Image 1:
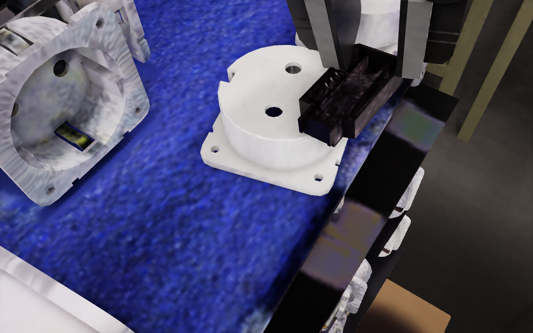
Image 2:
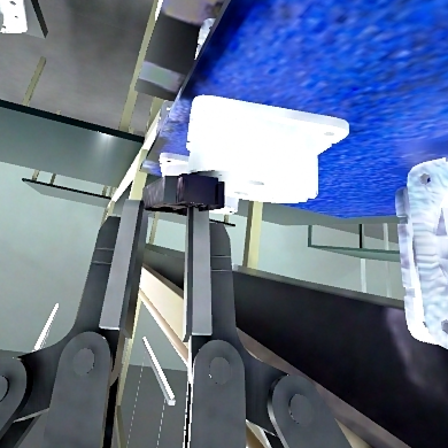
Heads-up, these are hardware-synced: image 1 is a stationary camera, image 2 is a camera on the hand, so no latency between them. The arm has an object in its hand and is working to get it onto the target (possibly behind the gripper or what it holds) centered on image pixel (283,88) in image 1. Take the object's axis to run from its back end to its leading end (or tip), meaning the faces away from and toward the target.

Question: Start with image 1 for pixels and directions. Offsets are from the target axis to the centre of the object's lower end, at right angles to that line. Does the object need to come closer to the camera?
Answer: No.
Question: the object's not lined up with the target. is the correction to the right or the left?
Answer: to the left
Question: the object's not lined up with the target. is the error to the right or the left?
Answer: to the right
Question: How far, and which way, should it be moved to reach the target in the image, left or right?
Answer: 20 mm left
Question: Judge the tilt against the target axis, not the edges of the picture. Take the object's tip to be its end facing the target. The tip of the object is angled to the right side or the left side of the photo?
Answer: It is angled to the right side.
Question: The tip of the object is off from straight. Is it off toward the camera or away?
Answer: toward
